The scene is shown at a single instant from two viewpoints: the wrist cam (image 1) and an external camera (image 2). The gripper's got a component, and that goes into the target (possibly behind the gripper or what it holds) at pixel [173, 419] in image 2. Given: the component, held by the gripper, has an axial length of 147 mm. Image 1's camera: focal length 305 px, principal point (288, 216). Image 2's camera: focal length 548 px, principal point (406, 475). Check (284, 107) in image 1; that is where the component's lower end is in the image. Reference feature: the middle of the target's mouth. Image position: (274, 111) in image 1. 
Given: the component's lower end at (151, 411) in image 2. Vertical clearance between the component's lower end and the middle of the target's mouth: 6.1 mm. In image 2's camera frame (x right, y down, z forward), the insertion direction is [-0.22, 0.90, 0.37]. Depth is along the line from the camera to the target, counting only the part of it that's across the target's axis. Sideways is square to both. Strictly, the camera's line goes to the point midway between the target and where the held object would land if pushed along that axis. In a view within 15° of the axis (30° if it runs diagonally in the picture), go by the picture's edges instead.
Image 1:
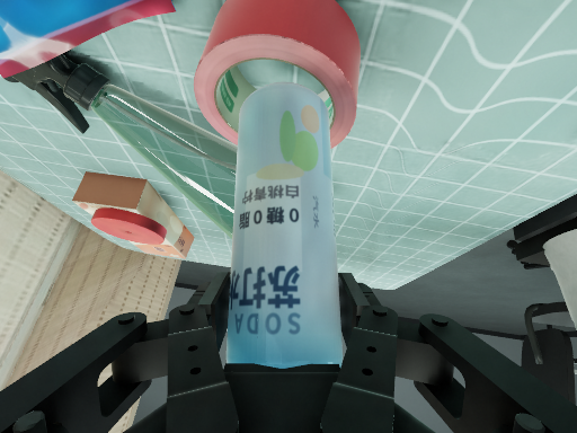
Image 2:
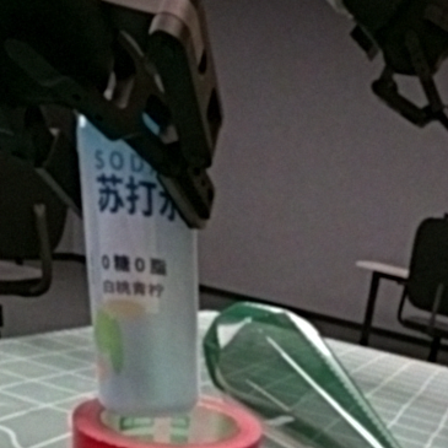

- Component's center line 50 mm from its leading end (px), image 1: (284, 185)
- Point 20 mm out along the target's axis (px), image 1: (269, 136)
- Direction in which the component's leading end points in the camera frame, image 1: [-0.01, -0.95, 0.32]
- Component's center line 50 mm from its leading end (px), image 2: (147, 318)
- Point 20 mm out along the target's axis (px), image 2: (175, 386)
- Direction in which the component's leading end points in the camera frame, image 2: [-0.08, 0.96, 0.27]
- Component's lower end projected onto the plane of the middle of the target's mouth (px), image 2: (151, 421)
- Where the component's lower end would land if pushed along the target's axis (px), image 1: (285, 100)

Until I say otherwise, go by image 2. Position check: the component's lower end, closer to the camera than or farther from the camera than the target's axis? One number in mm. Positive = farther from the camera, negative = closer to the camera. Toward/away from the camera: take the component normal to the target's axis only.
-6.1

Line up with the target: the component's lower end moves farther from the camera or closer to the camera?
Farther

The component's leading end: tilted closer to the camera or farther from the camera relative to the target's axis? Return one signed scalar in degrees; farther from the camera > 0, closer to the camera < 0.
-9

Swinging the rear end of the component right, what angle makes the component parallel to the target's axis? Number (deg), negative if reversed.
5

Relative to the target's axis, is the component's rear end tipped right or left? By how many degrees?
Left, 5°
